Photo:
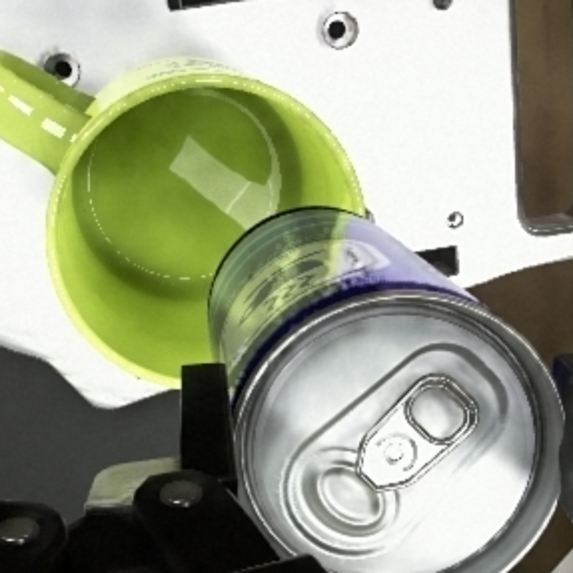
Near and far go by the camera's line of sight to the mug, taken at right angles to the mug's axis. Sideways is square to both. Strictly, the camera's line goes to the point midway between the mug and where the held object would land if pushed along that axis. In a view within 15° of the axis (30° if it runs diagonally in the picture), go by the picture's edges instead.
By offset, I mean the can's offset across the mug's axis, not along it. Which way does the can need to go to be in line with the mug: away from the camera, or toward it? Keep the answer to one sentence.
It needs to go toward the camera.

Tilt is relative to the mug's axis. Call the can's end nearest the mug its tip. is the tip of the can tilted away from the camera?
yes

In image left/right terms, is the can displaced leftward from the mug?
No

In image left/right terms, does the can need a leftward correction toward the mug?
Yes

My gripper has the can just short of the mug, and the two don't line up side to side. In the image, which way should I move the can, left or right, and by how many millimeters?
Left, 15 mm
